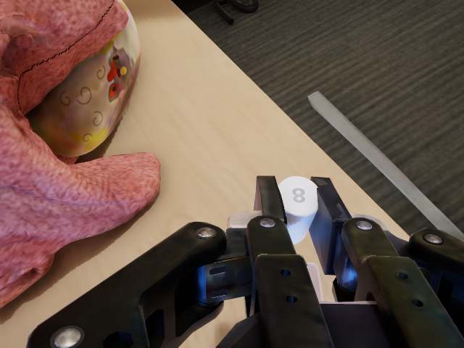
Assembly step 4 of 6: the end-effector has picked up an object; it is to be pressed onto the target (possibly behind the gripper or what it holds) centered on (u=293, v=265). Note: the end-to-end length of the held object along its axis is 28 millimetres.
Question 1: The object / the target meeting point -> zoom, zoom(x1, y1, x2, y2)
zoom(210, 180, 360, 330)
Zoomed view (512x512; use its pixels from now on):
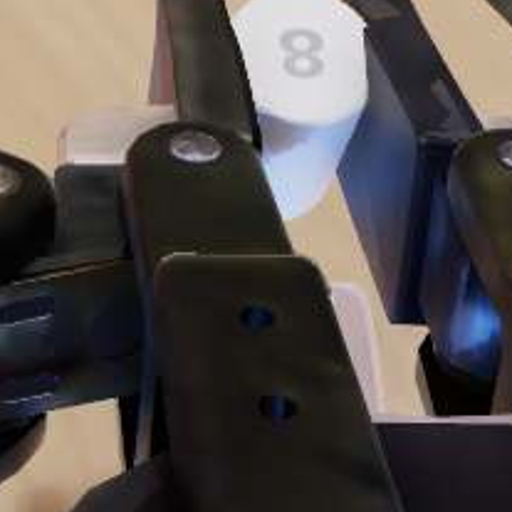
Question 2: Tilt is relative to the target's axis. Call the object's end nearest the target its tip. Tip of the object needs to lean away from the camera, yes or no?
No
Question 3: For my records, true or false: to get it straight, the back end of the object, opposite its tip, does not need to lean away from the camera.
False
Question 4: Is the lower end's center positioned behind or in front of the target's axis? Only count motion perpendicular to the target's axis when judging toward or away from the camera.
Behind
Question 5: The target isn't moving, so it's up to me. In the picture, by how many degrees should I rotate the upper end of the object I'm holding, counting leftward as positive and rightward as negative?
12°
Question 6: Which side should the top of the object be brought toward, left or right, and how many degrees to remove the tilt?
Left, 12°
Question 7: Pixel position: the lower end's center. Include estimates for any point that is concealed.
[262, 155]
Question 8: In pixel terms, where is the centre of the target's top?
[283, 292]
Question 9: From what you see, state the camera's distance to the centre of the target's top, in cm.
20.7 cm
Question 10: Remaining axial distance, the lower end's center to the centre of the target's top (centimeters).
3.2 cm
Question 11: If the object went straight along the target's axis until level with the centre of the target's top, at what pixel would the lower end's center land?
[275, 260]
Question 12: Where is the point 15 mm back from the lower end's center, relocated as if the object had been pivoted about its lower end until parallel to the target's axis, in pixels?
[255, 94]
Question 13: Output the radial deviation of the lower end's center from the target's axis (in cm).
0.5
